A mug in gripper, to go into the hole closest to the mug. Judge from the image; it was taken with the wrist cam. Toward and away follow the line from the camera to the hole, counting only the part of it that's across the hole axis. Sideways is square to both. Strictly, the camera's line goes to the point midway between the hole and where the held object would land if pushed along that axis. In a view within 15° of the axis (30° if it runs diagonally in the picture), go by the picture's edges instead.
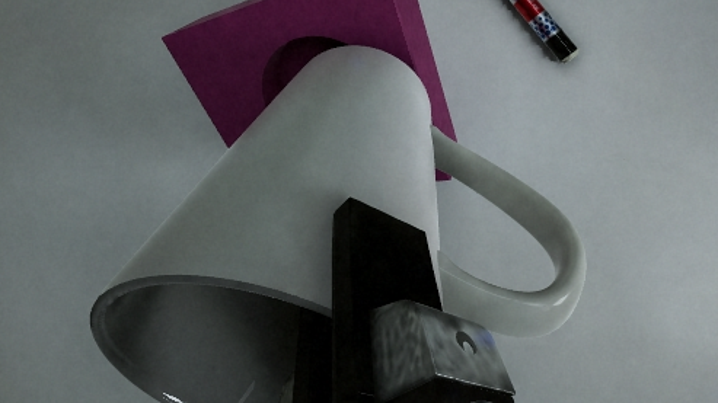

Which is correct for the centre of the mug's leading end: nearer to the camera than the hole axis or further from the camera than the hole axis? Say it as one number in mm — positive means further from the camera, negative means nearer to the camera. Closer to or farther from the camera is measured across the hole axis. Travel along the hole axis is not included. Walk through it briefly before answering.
Leading end at x=359, y=112, hole at x=325, y=104
Gap along the axis ≈ 6.6 mm
Pushed straight in, it lands at x=363, y=105
Its miss has a component of 20.1 px nearer to the camera
Scale that way ≈ 1.58 px/mm
Offset = 20.1 / 1.58 = 12.7 mm
Answer: -12.7
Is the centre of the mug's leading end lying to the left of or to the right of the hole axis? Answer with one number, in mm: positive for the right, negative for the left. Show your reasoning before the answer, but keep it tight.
Leading end at x=359, y=112, hole at x=325, y=104
Gap along the axis ≈ 6.6 mm
Pushed straight in, it lands at x=363, y=105
Its miss has a component of 32.8 px to the right
Scale that way ≈ 1.94 px/mm
Offset = 32.8 / 1.94 = 16.9 mm
Answer: 16.9
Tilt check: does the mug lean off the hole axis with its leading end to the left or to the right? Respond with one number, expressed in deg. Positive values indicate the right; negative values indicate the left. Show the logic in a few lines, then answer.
Leading end at x=359, y=112
50 mm back along its center line: x=336, y=176
If it were straight, that would be at x=323, y=173
The difference has a component of 12.7 px to the right
At about 2.52 px/mm, that's 12.7 / 2.52 = 5.0 mm
Its tail end leans asin(5.0 / 50) = 6° that way, so its leading end points to the left
Answer: -6
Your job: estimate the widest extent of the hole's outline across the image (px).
141 px
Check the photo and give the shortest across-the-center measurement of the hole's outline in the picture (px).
113 px
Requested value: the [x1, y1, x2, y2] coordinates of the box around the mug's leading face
[292, 44, 431, 167]
